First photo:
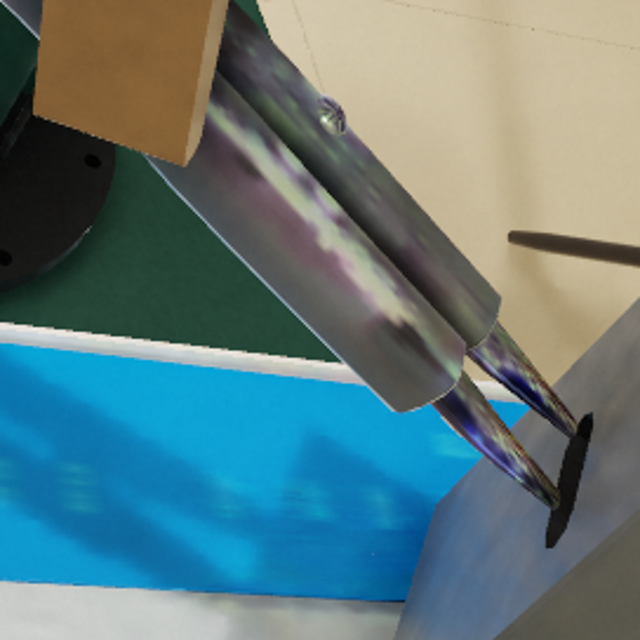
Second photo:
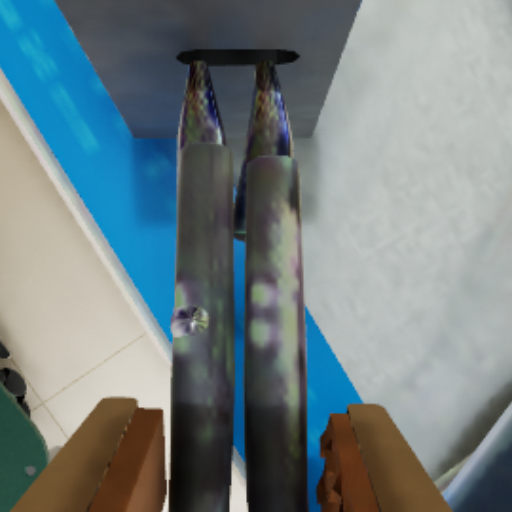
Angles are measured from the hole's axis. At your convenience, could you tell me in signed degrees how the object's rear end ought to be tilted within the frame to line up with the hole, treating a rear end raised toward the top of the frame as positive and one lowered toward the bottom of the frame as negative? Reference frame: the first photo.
-13.7°
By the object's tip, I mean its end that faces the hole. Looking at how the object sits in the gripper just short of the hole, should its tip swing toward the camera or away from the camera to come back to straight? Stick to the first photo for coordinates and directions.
Its tip should swing 13.2° toward the camera.
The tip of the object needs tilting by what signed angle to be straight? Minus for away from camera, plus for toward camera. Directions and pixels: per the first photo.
+13.2°
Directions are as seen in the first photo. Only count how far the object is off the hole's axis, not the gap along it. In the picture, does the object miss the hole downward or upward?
It misses upward in the picture.
